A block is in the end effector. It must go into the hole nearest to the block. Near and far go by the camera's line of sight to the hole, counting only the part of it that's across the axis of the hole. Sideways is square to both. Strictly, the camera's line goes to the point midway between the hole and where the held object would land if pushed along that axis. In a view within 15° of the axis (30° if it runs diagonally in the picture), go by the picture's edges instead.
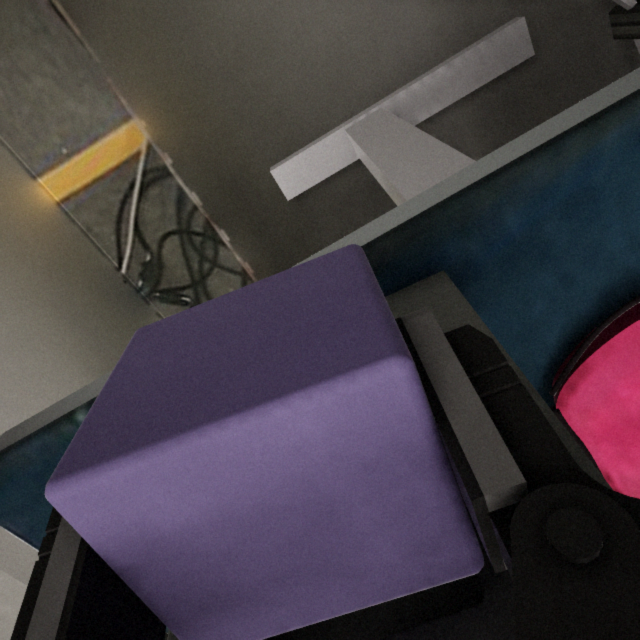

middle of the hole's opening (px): (335, 538)
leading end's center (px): (326, 512)
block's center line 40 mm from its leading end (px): (245, 366)
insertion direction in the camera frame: [0.43, 0.76, 0.49]
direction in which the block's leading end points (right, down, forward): [0.37, 0.82, 0.44]
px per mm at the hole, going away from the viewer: 3.4
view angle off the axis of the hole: 40°
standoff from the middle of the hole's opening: 16.3 mm
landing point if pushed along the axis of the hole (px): (357, 552)
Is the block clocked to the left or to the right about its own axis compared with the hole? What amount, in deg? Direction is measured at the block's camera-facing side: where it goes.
0°
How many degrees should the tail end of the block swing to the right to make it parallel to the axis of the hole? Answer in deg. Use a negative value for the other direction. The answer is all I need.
-5
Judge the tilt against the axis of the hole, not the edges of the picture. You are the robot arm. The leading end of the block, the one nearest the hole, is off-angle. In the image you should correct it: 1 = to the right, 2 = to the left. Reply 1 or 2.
1
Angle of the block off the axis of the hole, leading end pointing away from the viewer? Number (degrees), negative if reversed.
-1
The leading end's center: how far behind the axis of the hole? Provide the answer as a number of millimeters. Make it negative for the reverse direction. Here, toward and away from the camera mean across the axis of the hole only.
-7.1
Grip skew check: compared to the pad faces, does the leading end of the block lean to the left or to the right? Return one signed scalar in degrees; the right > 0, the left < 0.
0
